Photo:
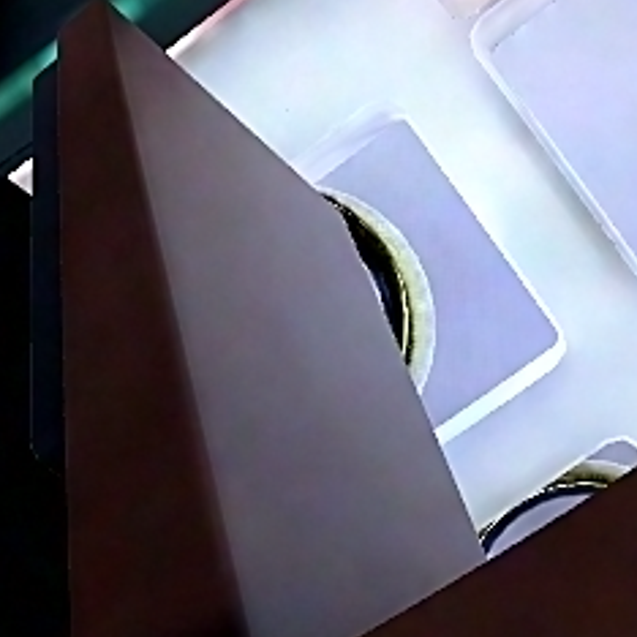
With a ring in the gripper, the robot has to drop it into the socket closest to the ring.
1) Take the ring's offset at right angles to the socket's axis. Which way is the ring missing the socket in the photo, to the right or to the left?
It's missing it to the left.
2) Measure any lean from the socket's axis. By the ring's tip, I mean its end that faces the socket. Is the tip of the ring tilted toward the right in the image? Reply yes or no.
yes
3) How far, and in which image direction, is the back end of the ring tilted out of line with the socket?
7° to the left
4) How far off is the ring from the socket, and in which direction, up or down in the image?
0.8 mm down
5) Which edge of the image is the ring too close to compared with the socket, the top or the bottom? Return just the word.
bottom
